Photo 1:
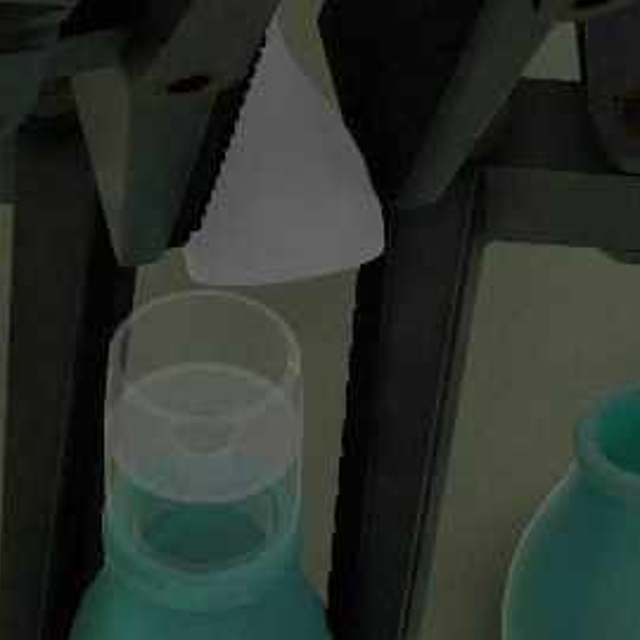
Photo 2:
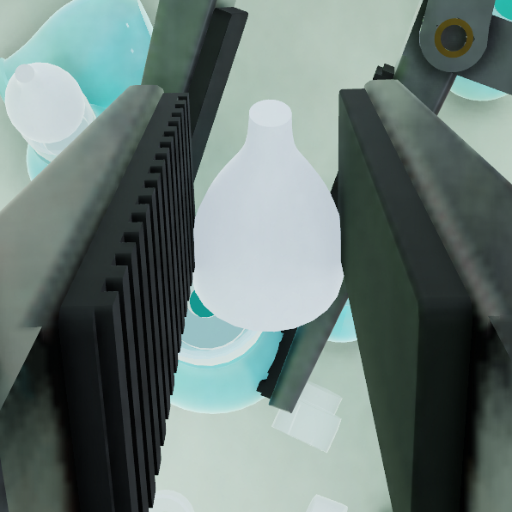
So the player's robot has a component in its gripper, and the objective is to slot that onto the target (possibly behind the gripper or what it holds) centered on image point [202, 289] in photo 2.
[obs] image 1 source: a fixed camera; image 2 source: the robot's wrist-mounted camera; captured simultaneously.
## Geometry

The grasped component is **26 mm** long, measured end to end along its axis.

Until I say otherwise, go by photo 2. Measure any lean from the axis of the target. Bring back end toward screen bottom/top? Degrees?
Toward screen bottom, 34°
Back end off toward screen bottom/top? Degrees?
Toward screen top, 34°
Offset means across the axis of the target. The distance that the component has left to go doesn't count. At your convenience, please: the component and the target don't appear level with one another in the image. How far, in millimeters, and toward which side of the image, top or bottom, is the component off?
Toward the top, 1.2 mm
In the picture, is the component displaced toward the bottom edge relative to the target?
No
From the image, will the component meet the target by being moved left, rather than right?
Yes
